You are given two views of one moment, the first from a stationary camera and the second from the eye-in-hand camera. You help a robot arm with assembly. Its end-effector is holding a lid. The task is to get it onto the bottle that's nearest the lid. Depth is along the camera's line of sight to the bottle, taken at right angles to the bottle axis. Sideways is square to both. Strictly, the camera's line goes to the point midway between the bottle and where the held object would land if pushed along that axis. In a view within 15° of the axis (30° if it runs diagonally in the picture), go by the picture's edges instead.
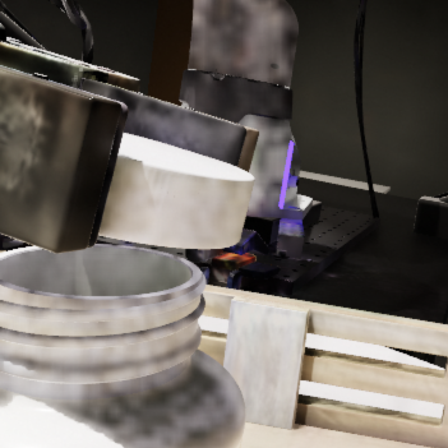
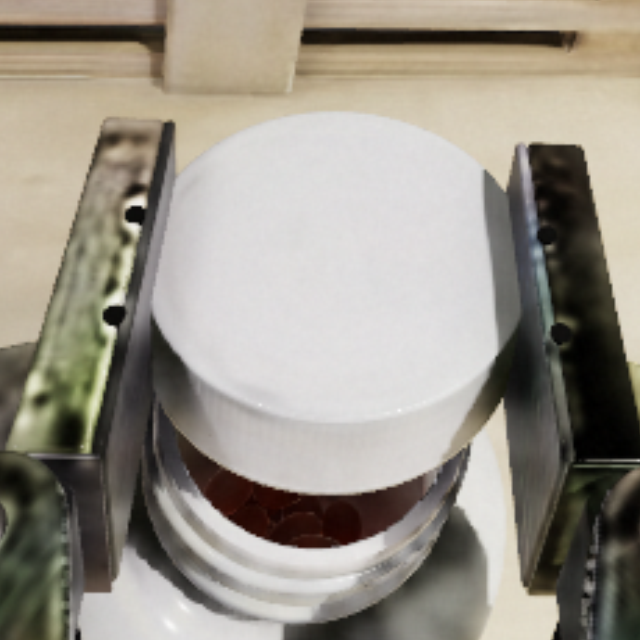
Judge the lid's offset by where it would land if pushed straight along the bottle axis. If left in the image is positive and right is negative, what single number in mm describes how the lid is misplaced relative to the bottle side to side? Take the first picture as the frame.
-3 mm

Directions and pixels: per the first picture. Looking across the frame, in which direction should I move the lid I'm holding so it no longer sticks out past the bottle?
To the left.

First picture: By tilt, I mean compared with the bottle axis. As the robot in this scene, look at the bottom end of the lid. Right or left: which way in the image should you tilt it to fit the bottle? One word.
right

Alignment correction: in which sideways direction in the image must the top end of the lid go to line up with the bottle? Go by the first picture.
Left

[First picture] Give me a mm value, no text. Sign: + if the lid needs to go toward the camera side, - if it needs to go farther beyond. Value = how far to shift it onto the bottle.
-2
